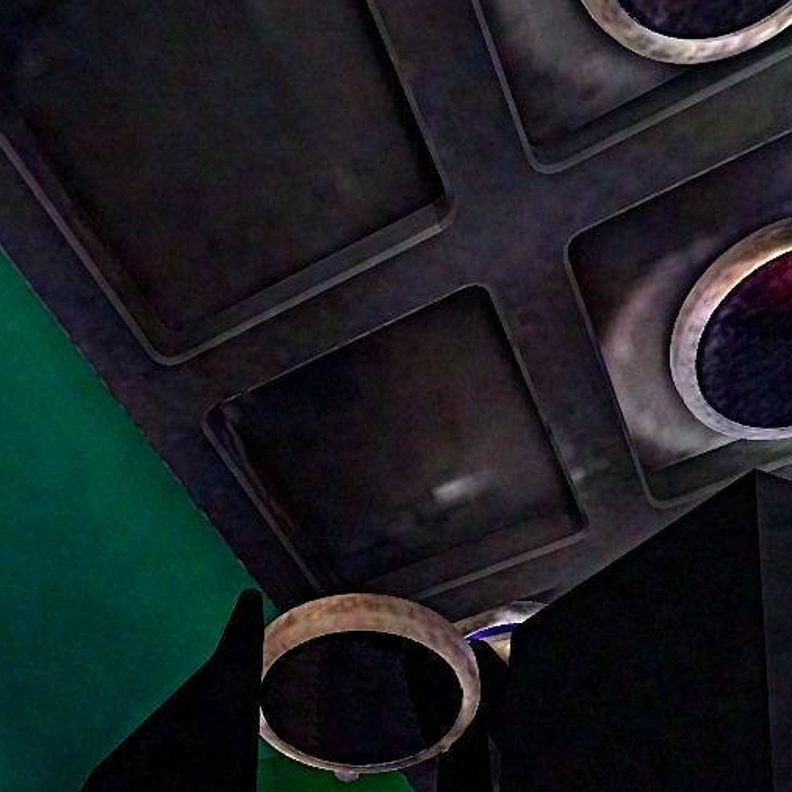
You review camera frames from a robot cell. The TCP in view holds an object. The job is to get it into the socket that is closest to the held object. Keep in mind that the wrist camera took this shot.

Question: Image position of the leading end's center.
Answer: (360, 673)

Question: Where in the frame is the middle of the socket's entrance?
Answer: (403, 478)

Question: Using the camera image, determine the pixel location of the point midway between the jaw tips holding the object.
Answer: (357, 635)

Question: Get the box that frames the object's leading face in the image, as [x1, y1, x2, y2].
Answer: [246, 587, 474, 744]

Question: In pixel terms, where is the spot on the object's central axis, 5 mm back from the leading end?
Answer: (360, 692)

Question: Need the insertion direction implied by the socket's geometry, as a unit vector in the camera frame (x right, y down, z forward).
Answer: [0.01, -0.65, 0.76]

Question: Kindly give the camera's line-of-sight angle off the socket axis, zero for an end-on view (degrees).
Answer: 35

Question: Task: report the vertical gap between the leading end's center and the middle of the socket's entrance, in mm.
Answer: 35.0

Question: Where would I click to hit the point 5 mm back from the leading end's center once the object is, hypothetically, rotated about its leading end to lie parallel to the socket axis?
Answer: (360, 692)

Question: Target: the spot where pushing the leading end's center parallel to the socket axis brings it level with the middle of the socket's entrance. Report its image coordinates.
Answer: (357, 558)

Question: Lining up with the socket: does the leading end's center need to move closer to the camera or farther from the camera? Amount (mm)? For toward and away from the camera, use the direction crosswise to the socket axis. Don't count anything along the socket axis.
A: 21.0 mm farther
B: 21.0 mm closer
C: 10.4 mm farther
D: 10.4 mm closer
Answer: B

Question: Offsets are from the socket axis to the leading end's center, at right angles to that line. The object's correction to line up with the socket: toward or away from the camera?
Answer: Toward

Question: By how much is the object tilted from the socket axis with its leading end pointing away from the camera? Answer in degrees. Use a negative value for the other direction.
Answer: 0
